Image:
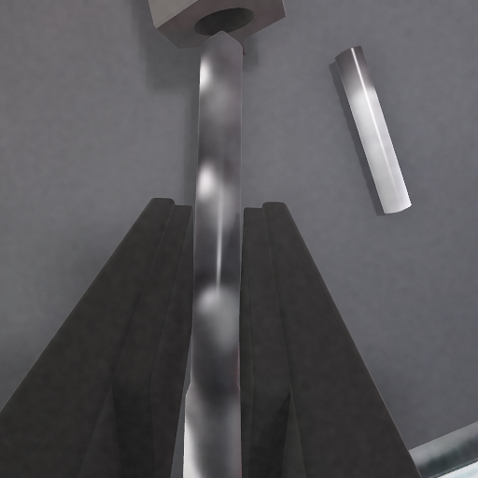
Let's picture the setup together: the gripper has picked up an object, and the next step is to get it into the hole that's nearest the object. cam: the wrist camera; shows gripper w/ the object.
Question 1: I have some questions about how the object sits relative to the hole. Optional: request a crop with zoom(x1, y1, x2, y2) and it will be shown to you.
zoom(130, 0, 370, 240)
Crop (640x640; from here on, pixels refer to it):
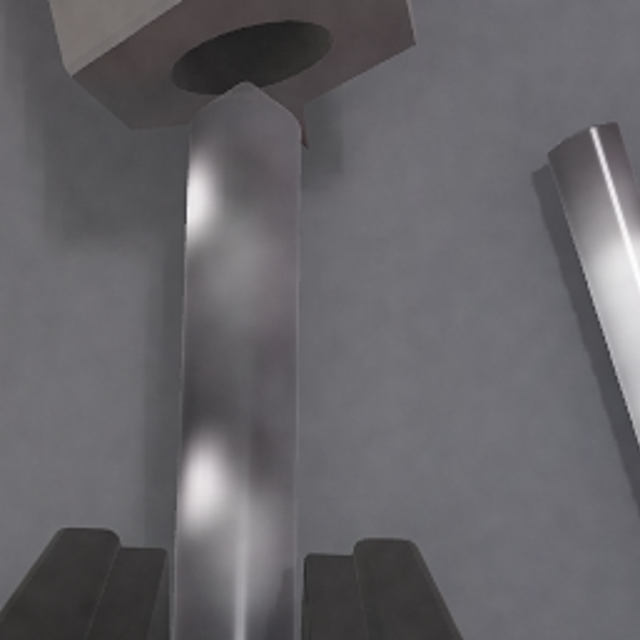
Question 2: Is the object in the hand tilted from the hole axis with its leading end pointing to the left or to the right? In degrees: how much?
Right, 12°
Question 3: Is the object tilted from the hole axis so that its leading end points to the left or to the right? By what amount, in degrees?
Right, 12°
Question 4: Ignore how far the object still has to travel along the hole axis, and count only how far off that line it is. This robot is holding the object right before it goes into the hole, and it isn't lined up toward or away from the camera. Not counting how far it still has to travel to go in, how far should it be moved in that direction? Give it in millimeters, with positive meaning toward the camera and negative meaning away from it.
+3 mm
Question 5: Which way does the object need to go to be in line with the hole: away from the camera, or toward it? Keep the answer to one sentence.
It needs to go toward the camera.
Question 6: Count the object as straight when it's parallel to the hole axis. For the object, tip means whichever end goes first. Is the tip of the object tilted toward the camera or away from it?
away
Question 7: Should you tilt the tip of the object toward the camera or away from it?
toward
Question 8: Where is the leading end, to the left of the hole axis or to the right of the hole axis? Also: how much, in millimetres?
Left, 1 mm
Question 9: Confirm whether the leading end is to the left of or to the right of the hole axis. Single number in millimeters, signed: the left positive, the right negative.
1
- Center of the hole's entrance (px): (251, 59)
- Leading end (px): (246, 85)
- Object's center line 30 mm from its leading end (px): (237, 491)
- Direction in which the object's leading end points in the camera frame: [0.02, -0.99, 0.11]
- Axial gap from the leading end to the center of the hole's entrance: 1 mm
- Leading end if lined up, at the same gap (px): (253, 67)
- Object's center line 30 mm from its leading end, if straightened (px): (333, 494)
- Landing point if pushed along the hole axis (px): (244, 77)
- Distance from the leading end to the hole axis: 3 mm
